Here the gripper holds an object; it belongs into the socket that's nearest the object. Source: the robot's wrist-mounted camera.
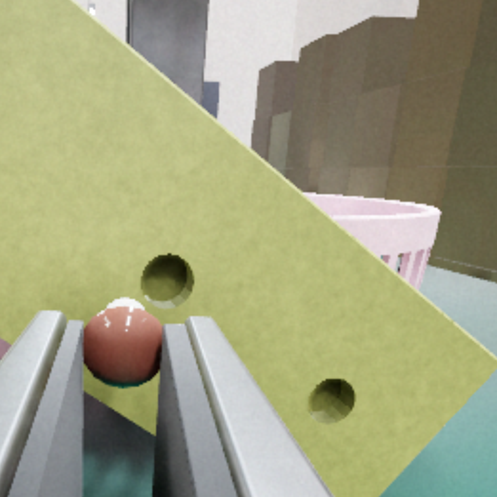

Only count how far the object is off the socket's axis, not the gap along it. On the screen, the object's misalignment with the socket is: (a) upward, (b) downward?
(b) downward

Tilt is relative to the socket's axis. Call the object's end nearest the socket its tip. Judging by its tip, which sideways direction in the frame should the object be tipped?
Left

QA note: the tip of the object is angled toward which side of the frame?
Right

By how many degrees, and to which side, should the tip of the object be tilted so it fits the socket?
5.2° to the left

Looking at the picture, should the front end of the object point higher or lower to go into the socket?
lower

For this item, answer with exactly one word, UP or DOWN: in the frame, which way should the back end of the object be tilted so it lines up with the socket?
UP

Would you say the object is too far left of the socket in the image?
Yes

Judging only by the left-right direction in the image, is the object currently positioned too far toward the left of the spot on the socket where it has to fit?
Yes
